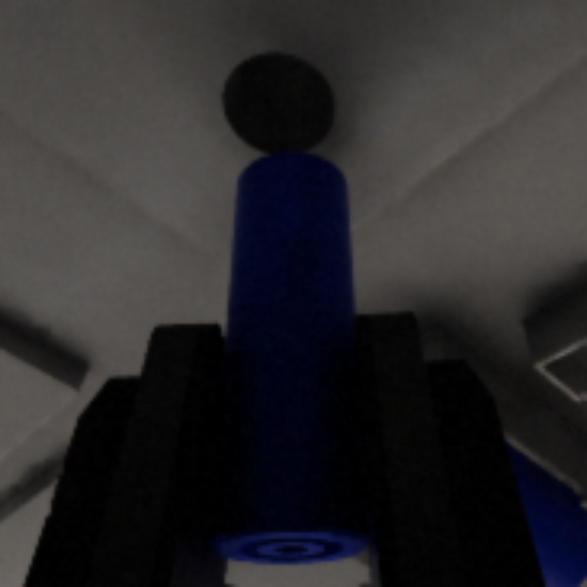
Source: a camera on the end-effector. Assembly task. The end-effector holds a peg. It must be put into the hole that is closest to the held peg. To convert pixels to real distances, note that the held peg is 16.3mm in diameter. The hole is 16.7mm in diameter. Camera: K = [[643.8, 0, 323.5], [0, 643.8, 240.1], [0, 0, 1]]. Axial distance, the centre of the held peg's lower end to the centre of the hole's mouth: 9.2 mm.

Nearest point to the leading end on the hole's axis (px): [269, 138]

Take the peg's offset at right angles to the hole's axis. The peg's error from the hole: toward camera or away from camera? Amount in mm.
Away from camera, 7 mm.

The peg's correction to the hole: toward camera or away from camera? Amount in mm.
Toward camera, 7 mm.
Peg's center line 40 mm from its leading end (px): [291, 463]

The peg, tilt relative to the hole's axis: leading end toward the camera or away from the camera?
Toward

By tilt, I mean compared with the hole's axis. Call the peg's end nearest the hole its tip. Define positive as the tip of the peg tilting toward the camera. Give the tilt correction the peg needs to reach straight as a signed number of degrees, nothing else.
-12
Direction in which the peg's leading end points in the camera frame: [-0.03, -0.80, 0.60]
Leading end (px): [292, 188]
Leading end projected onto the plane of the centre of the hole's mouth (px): [299, 155]

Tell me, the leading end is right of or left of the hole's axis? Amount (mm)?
Right, 5 mm

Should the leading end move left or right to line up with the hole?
Left
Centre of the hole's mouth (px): [278, 107]
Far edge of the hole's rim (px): [267, 153]
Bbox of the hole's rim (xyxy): [223, 53, 334, 155]

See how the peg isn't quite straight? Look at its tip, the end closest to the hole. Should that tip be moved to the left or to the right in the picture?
Right

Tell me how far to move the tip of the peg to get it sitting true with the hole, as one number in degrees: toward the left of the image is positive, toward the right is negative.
-9°
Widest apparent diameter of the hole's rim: 113 px
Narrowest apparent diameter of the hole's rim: 99 px
